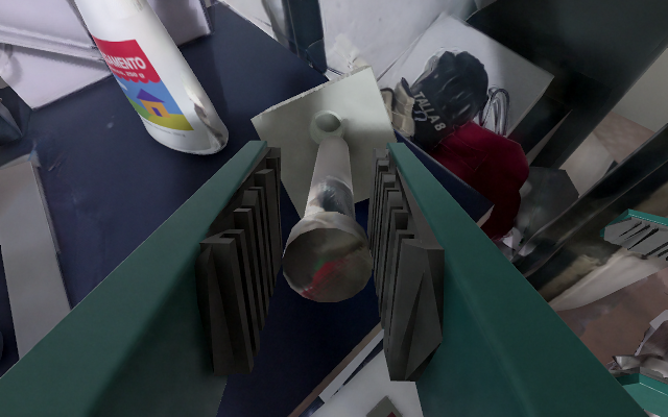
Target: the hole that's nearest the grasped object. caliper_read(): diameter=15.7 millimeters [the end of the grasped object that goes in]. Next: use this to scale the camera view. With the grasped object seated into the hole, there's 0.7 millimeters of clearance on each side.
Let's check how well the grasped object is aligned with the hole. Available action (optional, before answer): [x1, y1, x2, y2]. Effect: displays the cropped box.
[270, 100, 380, 210]
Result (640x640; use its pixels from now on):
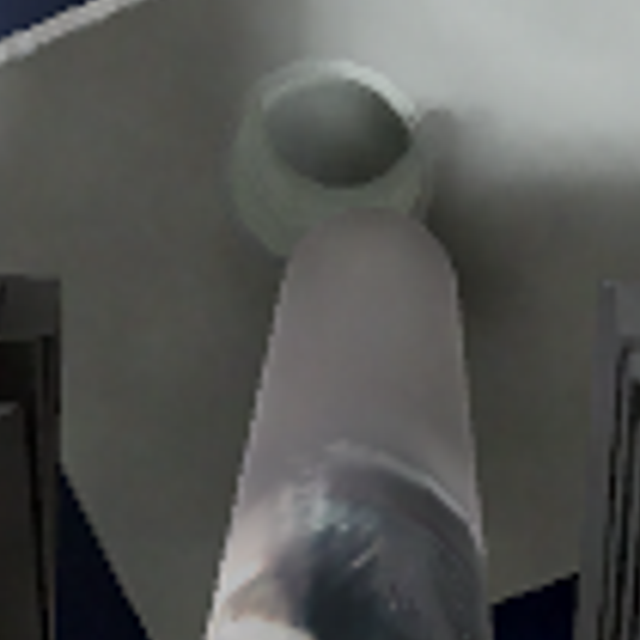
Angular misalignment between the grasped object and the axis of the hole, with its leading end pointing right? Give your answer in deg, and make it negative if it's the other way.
-1
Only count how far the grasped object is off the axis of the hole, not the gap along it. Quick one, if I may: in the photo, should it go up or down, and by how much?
Up, 10.5 mm
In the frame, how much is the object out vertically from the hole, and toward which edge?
10.5 mm, toward the bottom edge
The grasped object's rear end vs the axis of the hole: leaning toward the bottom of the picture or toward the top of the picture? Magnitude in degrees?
down, 1 degree
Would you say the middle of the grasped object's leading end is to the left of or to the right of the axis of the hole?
right
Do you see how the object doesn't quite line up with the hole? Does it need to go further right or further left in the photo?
It needs to go further left.
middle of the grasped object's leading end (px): [369, 293]
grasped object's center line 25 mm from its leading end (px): [365, 376]
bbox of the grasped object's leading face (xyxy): [283, 207, 455, 375]
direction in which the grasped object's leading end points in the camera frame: [0.01, -0.43, 0.90]
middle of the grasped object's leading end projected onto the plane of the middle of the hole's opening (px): [370, 287]
